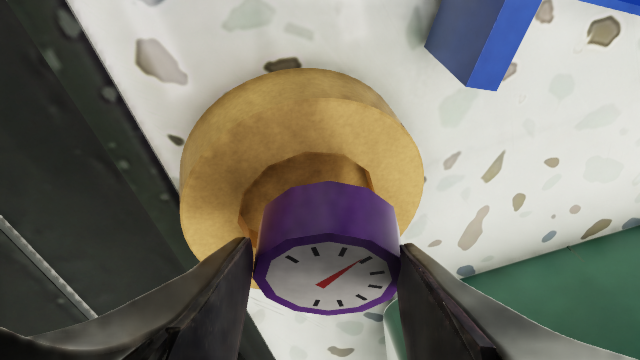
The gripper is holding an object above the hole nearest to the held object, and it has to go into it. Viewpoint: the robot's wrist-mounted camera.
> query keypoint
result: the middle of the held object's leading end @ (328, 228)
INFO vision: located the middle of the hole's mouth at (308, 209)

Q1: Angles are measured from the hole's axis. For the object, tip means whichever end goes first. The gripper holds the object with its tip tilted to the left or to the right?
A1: The tip is tilted to the right.
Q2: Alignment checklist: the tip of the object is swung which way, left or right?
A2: right
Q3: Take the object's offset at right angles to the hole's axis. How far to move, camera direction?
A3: 4.4 mm away from the camera.
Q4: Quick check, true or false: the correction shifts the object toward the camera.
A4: False
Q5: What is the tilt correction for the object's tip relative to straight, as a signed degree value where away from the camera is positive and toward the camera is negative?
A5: +5°
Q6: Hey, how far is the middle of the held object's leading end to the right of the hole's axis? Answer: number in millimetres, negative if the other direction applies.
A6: 4.6
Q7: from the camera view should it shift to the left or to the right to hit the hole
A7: to the left
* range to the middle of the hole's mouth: 17.6 cm
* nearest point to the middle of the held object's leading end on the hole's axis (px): (319, 241)
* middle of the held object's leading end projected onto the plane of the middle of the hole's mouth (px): (317, 197)
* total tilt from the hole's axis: 17°
